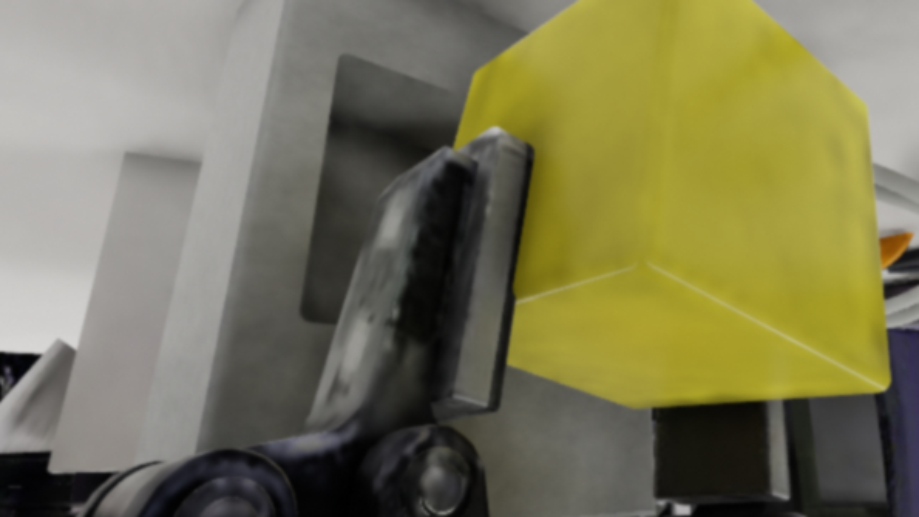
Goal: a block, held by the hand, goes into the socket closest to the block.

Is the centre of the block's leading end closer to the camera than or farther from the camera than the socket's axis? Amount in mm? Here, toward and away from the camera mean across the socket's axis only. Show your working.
Leading end at (552, 240), socket at (447, 205)
Gap along the axis ≈ 18.7 mm
Pushed straight in, it lands at (494, 260)
Its miss has a component of 24.4 px farther from the camera
Scale that way ≈ 4.13 px/mm
Offset = 24.4 / 4.13 = 5.9 mm
=> 5.9 mm farther
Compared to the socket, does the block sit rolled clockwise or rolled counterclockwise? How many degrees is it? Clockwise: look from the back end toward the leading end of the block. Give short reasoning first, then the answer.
Across its leading end, its midline runs from (528, 374) to (572, 130)
Matched to the socket, that would run from (551, 379) to (553, 121)
So it's rolled about 12° clockwise
=> 12° clockwise
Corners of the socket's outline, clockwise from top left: (339, 50), (549, 127), (546, 348), (297, 320)
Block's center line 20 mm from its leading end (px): (630, 214)
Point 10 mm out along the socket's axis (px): (475, 192)
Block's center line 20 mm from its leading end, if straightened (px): (630, 215)
